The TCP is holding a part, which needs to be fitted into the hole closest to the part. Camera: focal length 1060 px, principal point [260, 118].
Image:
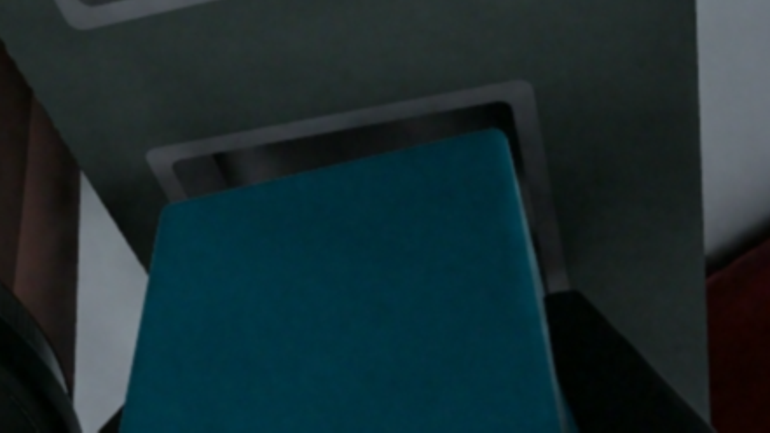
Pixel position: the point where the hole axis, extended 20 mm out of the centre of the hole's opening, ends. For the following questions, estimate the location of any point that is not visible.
[367, 379]
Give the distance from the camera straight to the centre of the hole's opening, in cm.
14.0 cm
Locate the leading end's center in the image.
[369, 287]
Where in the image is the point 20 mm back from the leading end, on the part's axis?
[368, 426]
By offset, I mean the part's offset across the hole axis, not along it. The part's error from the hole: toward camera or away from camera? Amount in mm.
Toward camera, 3.2 mm.
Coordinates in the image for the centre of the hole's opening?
[371, 244]
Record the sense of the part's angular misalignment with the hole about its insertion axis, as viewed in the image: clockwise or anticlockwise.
anticlockwise
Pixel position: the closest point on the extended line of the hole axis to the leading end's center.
[369, 302]
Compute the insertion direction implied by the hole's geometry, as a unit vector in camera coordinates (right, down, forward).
[0.10, -0.71, 0.69]
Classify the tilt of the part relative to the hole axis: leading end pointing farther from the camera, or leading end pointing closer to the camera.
Farther
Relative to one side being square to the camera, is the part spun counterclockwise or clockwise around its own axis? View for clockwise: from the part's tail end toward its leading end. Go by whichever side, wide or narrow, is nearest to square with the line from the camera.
Counterclockwise
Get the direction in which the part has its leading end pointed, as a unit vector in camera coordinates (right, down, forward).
[0.08, -0.63, 0.77]
